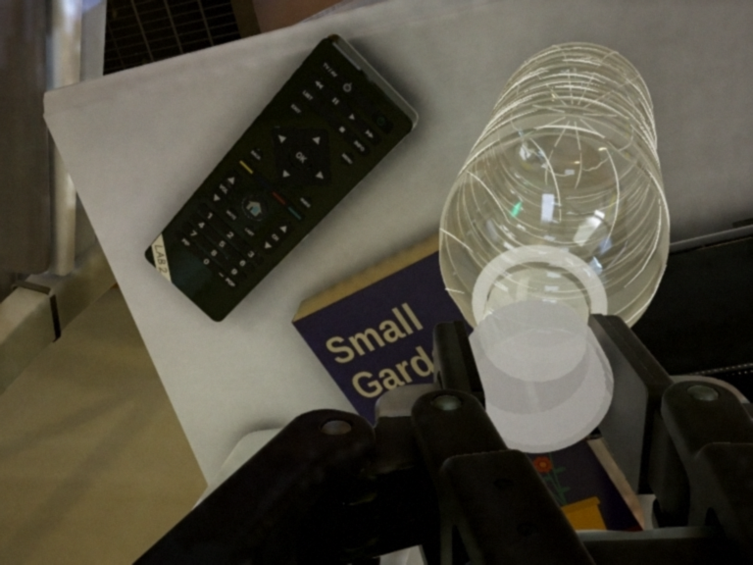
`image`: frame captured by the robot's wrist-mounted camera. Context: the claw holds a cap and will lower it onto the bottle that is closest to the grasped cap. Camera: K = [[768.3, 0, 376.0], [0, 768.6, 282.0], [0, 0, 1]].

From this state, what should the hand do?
Tilt the cap's rear end 15 degrees left and 8 degrees away from the camera, pivoting on its leading end. Then push it straight on.
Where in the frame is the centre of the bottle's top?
(532, 337)
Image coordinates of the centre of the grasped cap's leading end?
(529, 362)
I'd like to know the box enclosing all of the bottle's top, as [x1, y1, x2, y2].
[479, 290, 587, 382]
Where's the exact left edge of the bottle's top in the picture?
(479, 327)
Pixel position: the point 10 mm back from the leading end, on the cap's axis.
(538, 385)
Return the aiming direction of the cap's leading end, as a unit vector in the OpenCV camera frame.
[0.00, -0.37, 0.93]
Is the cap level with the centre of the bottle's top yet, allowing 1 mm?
No
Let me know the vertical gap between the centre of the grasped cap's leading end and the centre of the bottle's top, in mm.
10.6 mm
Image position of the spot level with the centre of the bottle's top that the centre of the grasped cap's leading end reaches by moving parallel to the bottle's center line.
(534, 336)
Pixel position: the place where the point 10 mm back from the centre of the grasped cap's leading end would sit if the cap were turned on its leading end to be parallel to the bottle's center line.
(524, 389)
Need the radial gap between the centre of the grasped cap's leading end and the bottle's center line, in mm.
0.6 mm
